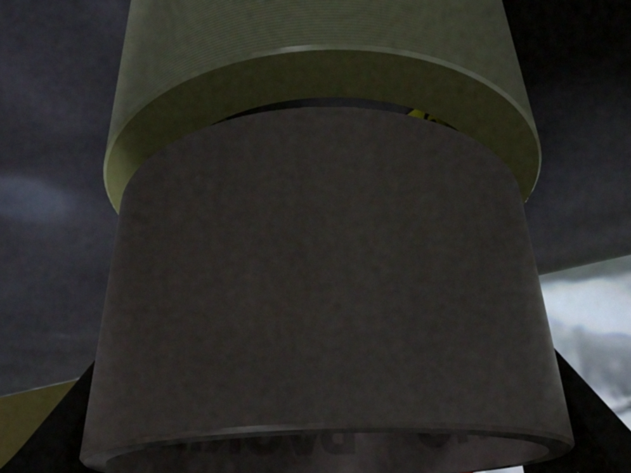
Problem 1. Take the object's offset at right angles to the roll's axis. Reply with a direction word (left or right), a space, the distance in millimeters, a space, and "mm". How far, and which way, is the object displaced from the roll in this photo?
left 0.9 mm
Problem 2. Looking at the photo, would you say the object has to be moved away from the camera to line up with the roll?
Yes
